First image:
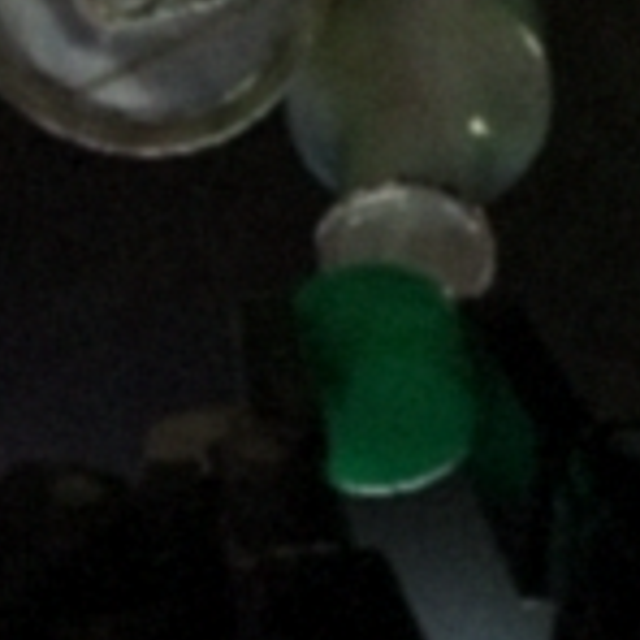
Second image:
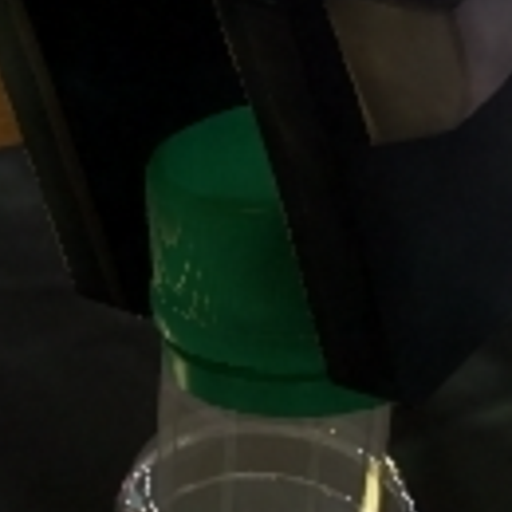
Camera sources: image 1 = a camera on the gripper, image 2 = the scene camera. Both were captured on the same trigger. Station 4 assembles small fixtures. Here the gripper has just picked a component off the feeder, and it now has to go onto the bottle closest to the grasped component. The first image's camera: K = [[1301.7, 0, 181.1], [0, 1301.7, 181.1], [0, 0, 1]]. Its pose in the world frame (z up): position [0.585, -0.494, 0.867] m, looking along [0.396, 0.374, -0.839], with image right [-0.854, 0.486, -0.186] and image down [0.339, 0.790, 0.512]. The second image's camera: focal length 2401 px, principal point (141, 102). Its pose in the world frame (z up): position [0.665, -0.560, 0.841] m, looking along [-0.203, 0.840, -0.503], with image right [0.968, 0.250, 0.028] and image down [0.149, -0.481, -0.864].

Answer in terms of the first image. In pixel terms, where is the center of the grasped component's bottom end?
(365, 332)
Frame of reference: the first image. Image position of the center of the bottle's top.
(399, 321)
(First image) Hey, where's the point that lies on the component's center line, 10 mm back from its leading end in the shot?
(375, 382)
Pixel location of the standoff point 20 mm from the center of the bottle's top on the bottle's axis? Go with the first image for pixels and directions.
(392, 416)
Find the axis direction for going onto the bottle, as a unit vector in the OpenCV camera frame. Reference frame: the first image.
[0.19, -0.51, 0.84]
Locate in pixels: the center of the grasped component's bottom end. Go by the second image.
(314, 348)
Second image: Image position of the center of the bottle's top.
(276, 364)
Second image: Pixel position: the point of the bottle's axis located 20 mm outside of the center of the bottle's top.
(290, 166)
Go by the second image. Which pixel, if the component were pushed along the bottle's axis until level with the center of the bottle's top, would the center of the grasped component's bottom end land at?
(310, 391)
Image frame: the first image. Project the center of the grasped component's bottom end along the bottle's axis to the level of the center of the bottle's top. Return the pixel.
(367, 313)
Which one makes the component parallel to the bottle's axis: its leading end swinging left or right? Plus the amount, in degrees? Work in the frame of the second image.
8° left
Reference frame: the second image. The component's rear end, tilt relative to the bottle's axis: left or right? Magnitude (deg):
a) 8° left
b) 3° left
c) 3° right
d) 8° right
a
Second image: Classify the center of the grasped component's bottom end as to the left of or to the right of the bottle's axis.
right
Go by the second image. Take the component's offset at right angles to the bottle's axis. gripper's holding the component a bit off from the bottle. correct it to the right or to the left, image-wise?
to the left
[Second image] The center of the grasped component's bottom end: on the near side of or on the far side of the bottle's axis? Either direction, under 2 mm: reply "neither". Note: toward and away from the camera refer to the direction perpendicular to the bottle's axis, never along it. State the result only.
near side
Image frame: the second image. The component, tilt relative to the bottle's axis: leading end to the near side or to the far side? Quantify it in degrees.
9° to the near side
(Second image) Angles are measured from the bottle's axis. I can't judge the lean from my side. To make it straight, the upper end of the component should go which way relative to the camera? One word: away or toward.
toward
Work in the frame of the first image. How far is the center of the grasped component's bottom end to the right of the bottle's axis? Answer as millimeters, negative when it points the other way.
-4.5
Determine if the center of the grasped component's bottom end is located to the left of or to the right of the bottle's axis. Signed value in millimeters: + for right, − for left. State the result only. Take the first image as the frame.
-4.5
